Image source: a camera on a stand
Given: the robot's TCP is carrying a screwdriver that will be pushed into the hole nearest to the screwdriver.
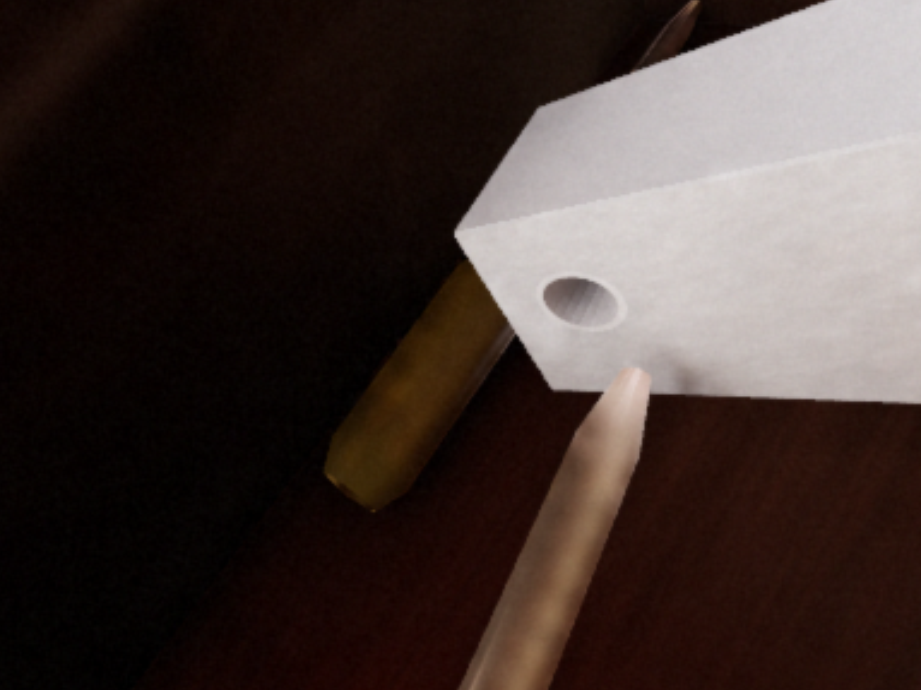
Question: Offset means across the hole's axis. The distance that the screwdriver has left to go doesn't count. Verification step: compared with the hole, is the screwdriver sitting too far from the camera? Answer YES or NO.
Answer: YES
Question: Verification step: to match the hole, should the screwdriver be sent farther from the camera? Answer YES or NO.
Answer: NO
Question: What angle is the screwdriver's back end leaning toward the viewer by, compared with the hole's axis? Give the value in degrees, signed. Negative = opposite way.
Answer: -1
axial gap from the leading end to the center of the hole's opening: 4.6 mm
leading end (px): [635, 376]
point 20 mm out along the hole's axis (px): [514, 432]
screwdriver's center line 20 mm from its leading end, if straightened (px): [574, 523]
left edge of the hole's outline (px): [543, 291]
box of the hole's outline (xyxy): [542, 276, 618, 326]
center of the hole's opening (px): [579, 302]
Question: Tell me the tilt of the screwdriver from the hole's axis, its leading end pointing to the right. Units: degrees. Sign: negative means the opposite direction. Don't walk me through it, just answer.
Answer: 0
